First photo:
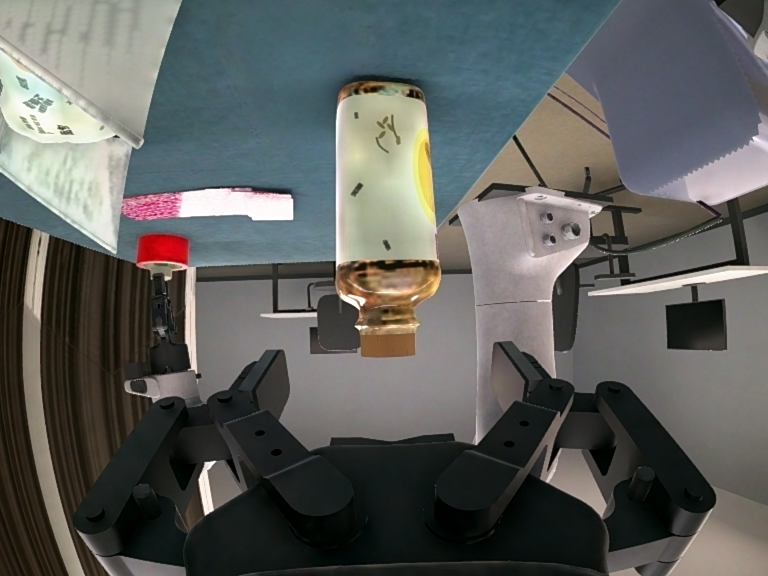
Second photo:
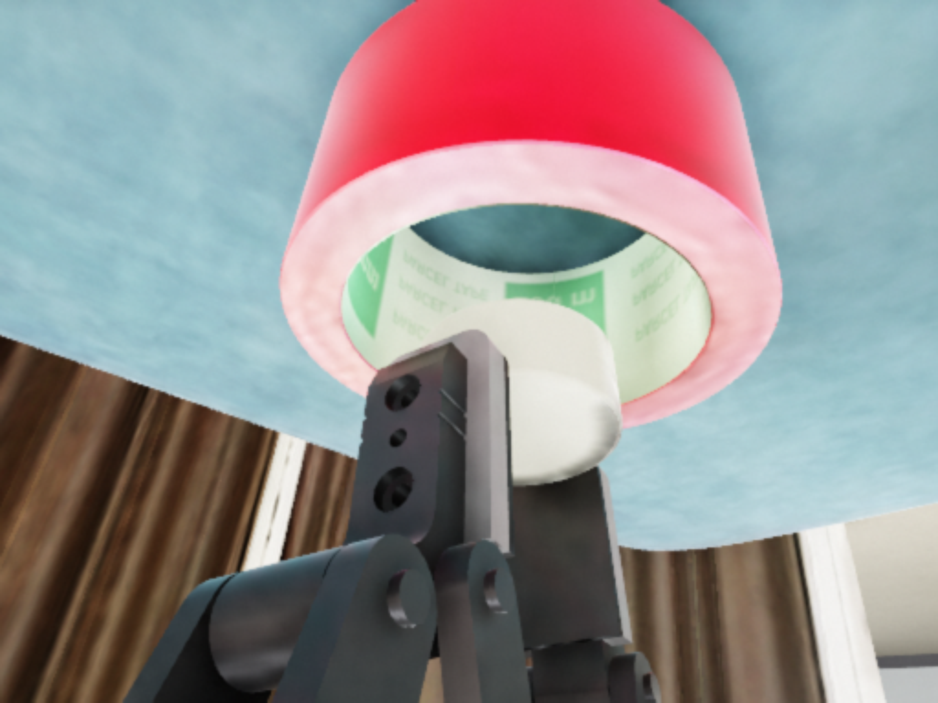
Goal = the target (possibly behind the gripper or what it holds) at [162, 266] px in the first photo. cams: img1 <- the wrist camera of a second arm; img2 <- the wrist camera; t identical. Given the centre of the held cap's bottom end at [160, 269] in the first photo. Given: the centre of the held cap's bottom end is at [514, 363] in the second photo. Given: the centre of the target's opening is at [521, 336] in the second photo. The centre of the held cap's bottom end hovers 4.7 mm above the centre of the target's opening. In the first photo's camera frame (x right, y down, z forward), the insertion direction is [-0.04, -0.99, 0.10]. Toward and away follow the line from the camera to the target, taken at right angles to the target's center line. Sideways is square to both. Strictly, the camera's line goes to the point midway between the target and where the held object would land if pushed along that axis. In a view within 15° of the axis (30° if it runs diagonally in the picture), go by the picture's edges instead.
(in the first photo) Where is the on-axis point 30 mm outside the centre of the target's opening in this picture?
[161, 282]

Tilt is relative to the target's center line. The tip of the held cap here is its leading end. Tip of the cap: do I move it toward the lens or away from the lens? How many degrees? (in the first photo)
Toward the lens, 5°

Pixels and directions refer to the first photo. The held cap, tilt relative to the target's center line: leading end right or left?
left

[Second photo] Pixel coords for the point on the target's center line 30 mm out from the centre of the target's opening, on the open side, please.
[515, 471]

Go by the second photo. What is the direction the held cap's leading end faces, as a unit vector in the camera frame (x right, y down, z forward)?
[0.03, -0.78, 0.63]

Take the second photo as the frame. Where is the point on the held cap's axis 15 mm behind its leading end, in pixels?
[515, 424]

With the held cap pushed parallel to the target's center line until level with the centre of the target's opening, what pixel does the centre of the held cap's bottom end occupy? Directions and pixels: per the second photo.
[515, 344]

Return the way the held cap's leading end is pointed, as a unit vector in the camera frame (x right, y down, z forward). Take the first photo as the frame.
[-0.16, -0.98, 0.13]

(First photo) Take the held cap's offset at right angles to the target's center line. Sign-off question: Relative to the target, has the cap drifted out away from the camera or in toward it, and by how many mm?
Out away from the camera, 2.6 mm

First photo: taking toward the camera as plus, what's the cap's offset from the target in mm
-2.6 mm

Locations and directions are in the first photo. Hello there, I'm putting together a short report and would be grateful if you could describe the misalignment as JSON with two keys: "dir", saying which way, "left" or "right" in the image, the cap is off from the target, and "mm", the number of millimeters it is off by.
{"dir": "left", "mm": 2.2}

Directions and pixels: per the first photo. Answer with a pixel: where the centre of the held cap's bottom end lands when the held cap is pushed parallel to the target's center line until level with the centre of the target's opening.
[161, 266]
